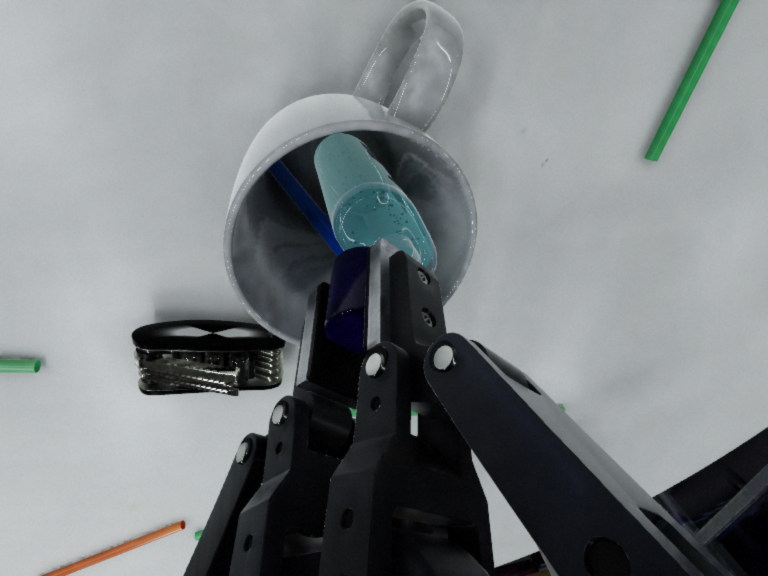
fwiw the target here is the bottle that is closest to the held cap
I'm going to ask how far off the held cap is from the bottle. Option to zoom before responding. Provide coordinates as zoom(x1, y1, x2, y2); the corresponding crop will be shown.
zoom(260, 180, 490, 410)
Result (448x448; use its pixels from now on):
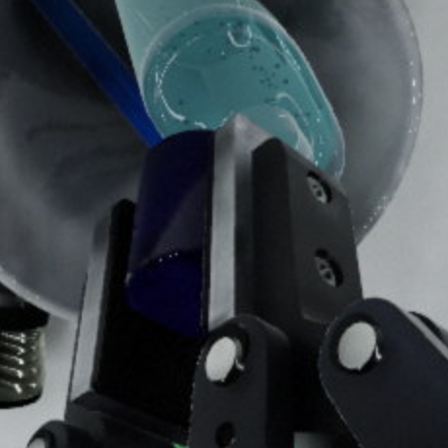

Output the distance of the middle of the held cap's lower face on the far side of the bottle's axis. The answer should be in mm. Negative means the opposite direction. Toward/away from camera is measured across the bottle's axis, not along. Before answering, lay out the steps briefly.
Leading end at (205, 175), bottle at (258, 142)
Gap along the axis ≈ 9.5 mm
Pushed straight on, it lands at (195, 148)
Its miss has a component of 18.8 px towards the camera
Scale that way ≈ 4.55 px/mm
Offset = 18.8 / 4.55 = 4.1 mm
Answer: -4.1

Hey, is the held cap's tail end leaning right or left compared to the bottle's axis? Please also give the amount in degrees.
16 deg left

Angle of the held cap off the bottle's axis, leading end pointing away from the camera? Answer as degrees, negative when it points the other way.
-9

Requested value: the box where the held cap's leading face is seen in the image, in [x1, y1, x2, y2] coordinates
[141, 127, 268, 217]

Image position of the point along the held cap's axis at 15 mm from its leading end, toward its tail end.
(202, 241)
